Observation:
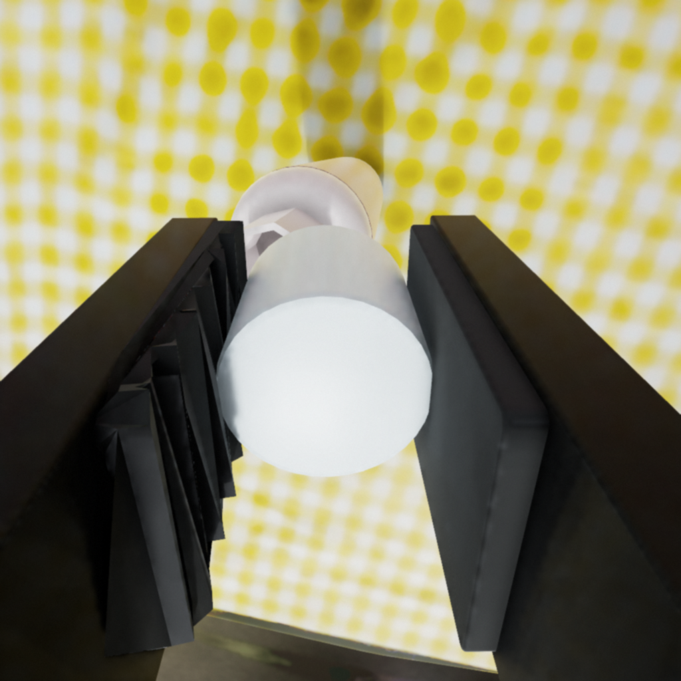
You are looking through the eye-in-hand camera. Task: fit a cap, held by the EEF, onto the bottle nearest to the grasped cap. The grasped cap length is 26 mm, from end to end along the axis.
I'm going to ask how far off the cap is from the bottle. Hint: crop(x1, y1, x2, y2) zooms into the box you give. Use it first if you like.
crop(210, 110, 580, 480)
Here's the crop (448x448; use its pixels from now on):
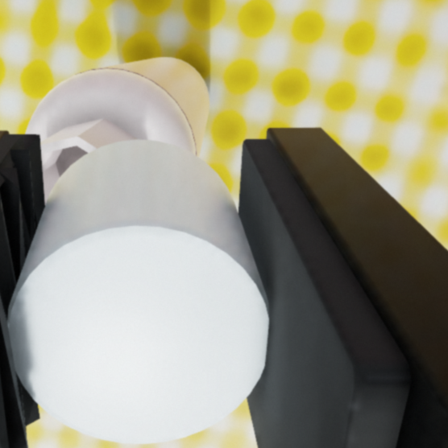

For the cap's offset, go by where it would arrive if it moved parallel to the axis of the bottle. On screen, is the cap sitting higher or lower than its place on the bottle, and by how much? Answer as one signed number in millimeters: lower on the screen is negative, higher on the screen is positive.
+1.3 mm

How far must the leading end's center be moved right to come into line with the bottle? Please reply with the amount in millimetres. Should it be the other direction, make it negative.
-15.0

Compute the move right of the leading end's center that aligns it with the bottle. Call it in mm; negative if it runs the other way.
-15.0

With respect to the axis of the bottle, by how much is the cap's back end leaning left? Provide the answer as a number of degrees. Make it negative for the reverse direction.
-7.7

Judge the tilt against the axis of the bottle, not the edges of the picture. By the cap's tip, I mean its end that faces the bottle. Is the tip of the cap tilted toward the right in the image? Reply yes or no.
no

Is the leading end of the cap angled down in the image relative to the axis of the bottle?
no

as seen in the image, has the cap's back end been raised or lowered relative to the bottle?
it's been lowered.

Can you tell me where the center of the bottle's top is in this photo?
x=70, y=199

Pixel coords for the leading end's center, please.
x=140, y=234

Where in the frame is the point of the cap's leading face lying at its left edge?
x=42, y=236

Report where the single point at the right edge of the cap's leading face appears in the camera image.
x=238, y=232

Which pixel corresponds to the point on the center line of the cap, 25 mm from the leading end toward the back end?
x=139, y=341

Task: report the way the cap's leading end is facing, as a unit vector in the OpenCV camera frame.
[-0.02, -0.48, 0.88]

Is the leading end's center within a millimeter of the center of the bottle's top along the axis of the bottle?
no

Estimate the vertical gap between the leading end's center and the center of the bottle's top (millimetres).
22.2 mm

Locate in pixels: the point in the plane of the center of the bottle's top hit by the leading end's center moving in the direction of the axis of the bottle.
x=159, y=194

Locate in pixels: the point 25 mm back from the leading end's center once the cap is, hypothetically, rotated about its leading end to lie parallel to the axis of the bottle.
x=104, y=314
